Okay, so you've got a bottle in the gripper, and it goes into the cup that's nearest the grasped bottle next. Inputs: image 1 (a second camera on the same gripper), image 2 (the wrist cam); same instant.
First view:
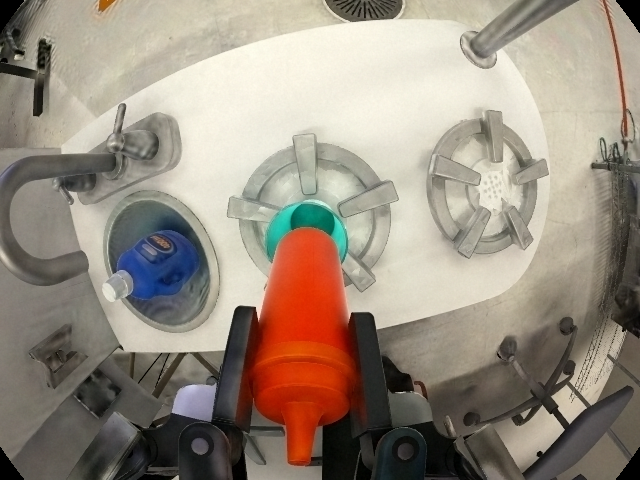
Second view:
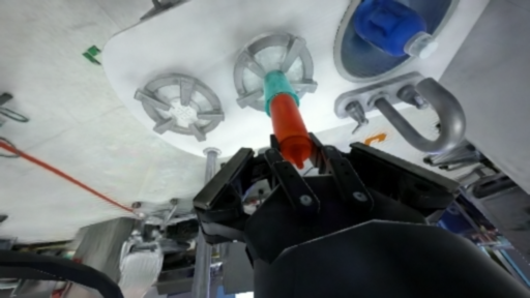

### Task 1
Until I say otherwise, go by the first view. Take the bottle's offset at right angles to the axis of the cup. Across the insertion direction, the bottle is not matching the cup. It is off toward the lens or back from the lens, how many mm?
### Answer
Back from the lens, 5.2 mm.
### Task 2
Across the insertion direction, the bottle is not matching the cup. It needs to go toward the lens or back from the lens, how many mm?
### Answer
Toward the lens, 5.2 mm.
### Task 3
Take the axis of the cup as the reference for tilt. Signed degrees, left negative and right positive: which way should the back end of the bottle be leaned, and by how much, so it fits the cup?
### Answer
-6°
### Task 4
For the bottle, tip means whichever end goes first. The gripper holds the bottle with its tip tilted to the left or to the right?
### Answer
The tip is tilted to the left.
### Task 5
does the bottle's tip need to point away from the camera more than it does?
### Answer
yes
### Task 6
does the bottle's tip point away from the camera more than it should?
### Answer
no
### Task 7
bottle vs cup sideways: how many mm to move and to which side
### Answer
2.2 mm, left
